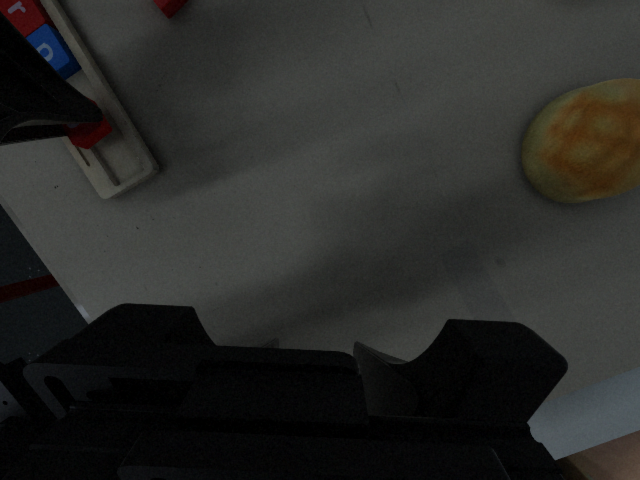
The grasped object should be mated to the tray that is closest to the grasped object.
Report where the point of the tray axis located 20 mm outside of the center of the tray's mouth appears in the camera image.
(69, 116)

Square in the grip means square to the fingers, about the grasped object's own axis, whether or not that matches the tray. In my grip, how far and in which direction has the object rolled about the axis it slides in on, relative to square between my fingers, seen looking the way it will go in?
14.8° counterclockwise

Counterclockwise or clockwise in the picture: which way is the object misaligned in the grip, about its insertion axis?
counterclockwise

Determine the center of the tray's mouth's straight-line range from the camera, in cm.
29.1 cm

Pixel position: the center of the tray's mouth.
(96, 125)

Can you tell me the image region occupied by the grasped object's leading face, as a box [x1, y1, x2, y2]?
[67, 100, 113, 150]

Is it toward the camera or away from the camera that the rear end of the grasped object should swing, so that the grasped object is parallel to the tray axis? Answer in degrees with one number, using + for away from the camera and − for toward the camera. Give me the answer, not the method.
-5.3

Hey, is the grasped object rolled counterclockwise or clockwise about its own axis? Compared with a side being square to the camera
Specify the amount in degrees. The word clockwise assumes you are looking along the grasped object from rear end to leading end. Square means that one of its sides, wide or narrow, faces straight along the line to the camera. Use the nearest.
clockwise, 33.4°

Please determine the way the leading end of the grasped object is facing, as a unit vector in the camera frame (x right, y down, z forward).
[0.07, -0.03, 1.00]

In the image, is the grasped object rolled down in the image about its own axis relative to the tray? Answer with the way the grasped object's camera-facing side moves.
no

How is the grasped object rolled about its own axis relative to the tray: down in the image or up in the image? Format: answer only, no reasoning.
up

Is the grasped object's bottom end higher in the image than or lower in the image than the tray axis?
lower

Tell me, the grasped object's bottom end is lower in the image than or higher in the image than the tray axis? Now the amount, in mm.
lower, 1.6 mm

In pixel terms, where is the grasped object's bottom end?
(90, 125)

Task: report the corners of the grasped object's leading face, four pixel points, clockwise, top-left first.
(67, 121), (94, 100), (113, 130), (86, 150)

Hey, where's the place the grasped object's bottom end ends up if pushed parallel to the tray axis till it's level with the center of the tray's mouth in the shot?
(94, 127)
